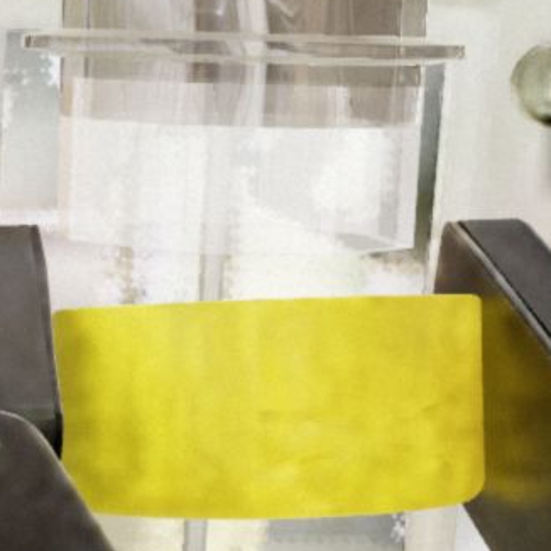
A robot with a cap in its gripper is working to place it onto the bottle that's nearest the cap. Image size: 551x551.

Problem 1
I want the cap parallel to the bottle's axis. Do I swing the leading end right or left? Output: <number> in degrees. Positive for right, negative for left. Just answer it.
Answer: 5
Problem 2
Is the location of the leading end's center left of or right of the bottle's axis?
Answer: right
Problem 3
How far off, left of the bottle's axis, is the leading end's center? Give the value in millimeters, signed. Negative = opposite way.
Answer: -3.0
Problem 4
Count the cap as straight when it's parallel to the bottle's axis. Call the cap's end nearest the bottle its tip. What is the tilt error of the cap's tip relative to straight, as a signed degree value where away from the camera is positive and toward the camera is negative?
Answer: +8°
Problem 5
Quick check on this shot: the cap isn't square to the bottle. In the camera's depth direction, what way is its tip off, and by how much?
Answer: Away from the camera, 8°
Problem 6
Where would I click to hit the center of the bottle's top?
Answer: (229, 239)
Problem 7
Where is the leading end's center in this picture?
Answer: (262, 303)
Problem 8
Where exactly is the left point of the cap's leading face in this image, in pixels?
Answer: (51, 311)
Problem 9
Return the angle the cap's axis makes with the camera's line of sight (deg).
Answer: 89
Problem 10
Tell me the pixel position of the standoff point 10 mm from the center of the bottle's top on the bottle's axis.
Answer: (222, 360)
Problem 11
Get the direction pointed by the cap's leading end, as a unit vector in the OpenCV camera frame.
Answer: [-0.03, -1.00, -0.02]
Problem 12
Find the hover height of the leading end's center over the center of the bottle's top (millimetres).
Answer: 5.1
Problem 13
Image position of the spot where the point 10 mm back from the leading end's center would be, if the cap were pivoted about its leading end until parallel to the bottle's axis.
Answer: (255, 423)
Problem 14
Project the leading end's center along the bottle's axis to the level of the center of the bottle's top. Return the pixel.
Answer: (266, 240)
